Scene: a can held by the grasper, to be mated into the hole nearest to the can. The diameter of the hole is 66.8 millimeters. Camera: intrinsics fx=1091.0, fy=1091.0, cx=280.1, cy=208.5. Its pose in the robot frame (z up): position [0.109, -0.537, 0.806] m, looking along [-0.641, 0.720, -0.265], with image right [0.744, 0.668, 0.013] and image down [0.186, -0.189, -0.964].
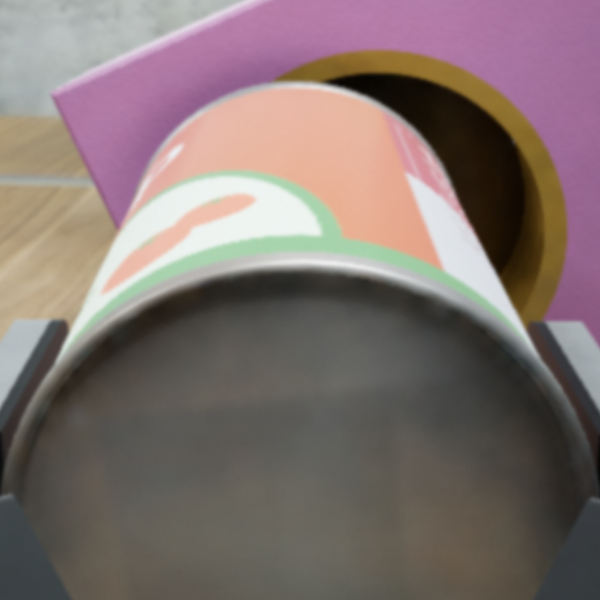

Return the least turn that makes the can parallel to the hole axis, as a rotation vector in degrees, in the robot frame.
[-1, -1, -4]
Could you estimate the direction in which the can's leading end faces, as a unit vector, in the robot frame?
[-0.66, 0.75, 0.03]
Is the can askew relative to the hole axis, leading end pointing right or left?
Left
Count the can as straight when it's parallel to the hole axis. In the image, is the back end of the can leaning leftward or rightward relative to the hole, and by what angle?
Rightward, 4°
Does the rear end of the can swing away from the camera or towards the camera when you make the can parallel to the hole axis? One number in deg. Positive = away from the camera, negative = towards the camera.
-1
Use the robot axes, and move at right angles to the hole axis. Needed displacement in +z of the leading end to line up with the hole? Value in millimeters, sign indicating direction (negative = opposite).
0.5
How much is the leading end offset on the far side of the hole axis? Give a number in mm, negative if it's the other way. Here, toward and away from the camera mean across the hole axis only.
1.7
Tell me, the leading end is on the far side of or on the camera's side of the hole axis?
Far side
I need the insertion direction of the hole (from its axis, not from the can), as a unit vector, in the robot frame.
[-0.61, 0.79, 0.00]
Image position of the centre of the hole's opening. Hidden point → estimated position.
(375, 238)
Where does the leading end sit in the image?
(294, 245)
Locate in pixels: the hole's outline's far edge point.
(358, 390)
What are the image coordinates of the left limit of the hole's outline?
(211, 221)
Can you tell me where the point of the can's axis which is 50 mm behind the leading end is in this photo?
(296, 350)
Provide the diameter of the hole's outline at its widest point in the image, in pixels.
333 px
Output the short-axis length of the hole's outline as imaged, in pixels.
317 px
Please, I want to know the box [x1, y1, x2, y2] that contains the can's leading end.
[128, 80, 461, 396]
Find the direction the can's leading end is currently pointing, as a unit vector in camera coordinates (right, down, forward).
[0.01, -0.29, 0.96]
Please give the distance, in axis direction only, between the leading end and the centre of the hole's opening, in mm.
5.2 mm
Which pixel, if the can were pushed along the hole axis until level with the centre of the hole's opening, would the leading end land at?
(296, 238)
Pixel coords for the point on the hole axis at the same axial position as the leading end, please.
(375, 246)
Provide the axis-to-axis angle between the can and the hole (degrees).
4°
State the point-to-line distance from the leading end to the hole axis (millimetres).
16.0 mm
